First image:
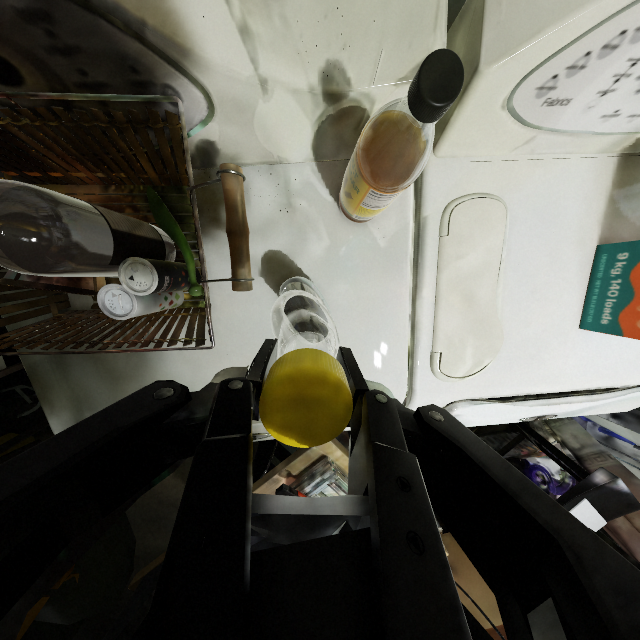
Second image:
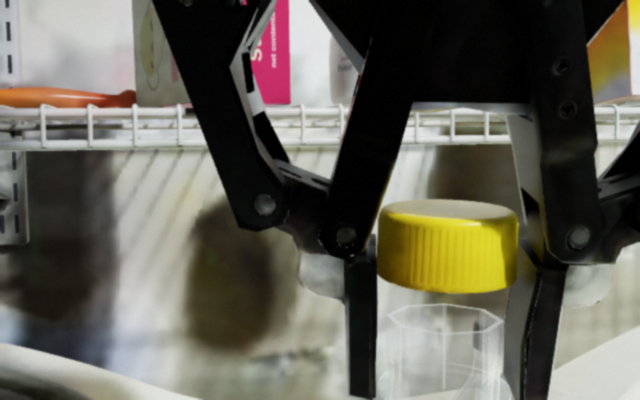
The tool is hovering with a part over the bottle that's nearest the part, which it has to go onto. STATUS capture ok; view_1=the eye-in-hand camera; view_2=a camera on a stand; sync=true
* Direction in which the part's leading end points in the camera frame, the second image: [-0.01, 0.99, 0.15]
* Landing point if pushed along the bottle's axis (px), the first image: (307, 372)
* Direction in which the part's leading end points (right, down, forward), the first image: [-0.06, -0.26, 0.96]
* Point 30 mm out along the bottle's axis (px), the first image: (305, 415)
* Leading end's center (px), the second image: (444, 274)
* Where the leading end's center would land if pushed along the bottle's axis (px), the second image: (444, 316)
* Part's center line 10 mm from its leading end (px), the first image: (306, 399)
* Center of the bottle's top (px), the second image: (444, 317)
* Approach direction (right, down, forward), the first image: [-0.06, -0.20, 0.98]
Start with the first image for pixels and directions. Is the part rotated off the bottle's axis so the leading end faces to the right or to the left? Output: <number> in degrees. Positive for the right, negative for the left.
0
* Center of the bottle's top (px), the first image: (306, 374)
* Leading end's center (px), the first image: (306, 384)
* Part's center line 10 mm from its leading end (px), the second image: (446, 235)
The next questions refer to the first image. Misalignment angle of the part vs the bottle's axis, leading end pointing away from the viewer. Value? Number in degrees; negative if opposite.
-4
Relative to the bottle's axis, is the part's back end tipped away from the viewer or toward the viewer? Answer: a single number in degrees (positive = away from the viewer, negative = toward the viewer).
4
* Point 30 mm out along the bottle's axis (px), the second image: (446, 199)
